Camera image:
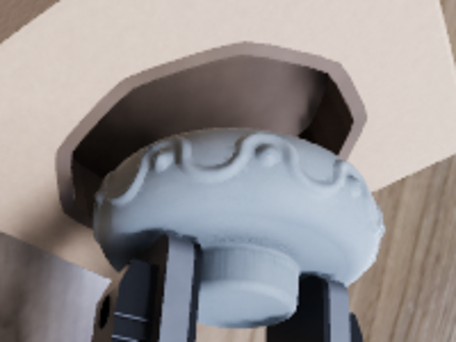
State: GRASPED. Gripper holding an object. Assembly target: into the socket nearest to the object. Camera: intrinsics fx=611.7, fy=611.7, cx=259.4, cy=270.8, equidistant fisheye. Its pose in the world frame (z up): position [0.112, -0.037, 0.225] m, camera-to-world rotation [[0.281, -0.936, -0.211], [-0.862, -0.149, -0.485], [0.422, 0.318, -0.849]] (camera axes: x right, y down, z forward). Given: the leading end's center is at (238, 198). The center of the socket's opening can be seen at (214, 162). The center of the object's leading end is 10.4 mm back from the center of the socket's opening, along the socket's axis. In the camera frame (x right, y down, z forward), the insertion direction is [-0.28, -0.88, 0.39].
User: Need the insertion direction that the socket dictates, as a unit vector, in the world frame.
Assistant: [0.66, 0.19, -0.73]

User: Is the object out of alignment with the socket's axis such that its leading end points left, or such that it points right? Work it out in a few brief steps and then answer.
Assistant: Leading end at (238, 198)
20 mm back along its center line: (235, 282)
If it were straight, that would be at (264, 278)
The difference has a component of 29.2 px left
At about 4.81 px/mm, that's 29.2 / 4.81 = 6.1 mm
Its back end leans asin(6.1 / 20) = 18° that way, so its leading end points right
Final answer: Right

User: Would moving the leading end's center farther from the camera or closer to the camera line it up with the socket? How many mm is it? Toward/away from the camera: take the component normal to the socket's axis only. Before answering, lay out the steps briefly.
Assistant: Leading end at (238, 198), socket at (214, 162)
Gap along the axis ≈ 10.4 mm
Pushed straight in, it lands at (226, 161)
Its miss has a component of 3.2 px farther from the camera
Scale that way ≈ 2.42 px/mm
Offset = 3.2 / 2.42 = 1.3 mm
Final answer: Closer, 1.3 mm

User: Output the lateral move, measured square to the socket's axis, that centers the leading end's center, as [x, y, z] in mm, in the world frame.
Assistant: [-0.7, 2.8, 0.0]

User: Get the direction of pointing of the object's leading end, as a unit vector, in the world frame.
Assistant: [0.78, -0.08, -0.62]

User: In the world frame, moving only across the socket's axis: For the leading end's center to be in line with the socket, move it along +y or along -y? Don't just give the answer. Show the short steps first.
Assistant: Move right ≈ -2.6 mm, along [0.55, -0.78, 0.30]
Move farther from the camera ≈ -1.3 mm, along [-0.51, -0.60, -0.61]
y: -2.6 × -0.78 + -1.3 × -0.6 = 2.8 mm
Final answer: +y
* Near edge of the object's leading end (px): (216, 122)
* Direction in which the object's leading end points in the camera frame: [0.02, -0.91, 0.40]
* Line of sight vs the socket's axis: 56°
